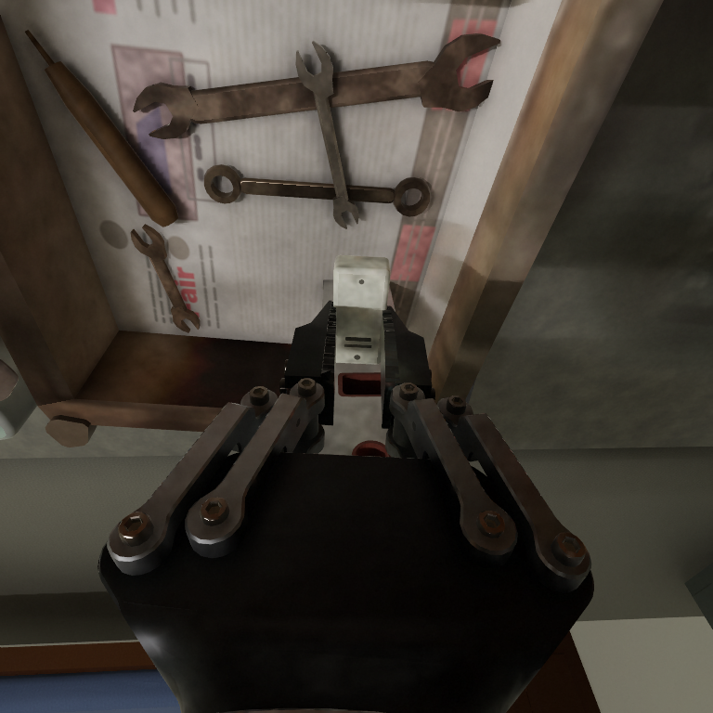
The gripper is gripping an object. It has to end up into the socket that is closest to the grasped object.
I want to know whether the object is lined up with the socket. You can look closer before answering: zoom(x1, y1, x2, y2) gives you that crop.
zoom(240, 240, 480, 480)
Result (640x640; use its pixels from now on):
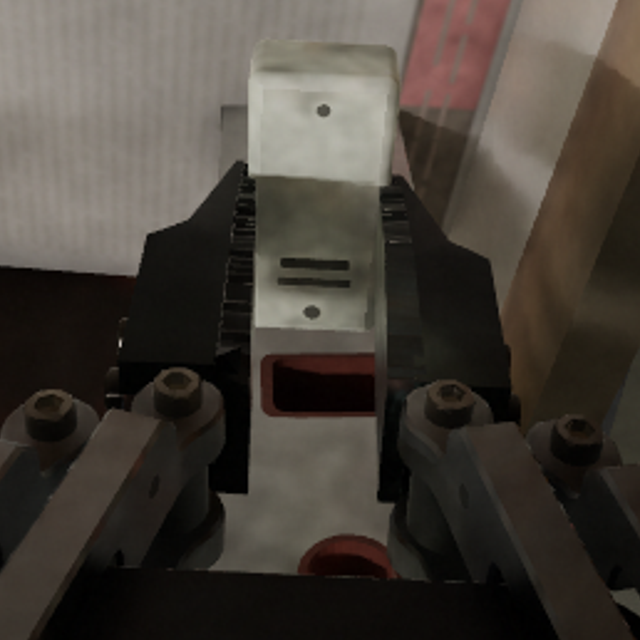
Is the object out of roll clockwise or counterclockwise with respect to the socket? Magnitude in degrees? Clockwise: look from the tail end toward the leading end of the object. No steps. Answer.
3.9° clockwise
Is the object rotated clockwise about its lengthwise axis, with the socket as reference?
Yes
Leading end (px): [311, 309]
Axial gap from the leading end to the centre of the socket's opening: 24 mm
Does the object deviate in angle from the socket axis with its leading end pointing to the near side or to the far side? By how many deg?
0.6° to the near side
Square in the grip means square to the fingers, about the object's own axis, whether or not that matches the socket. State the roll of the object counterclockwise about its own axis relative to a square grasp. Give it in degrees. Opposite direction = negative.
0.6
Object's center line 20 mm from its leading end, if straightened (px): [316, 215]
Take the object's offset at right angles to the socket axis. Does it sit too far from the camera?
No.
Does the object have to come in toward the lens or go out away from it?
out
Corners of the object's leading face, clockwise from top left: [251, 283], [372, 289], [374, 336], [247, 330]
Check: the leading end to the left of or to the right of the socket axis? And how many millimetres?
5 mm left
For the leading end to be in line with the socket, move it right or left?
Right
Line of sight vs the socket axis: 45.8°
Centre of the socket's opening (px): [333, 384]
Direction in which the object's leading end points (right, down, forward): [-0.04, 0.77, 0.64]
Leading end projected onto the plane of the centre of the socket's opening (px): [306, 405]
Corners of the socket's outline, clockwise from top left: [271, 358], [390, 357], [398, 411], [273, 412]
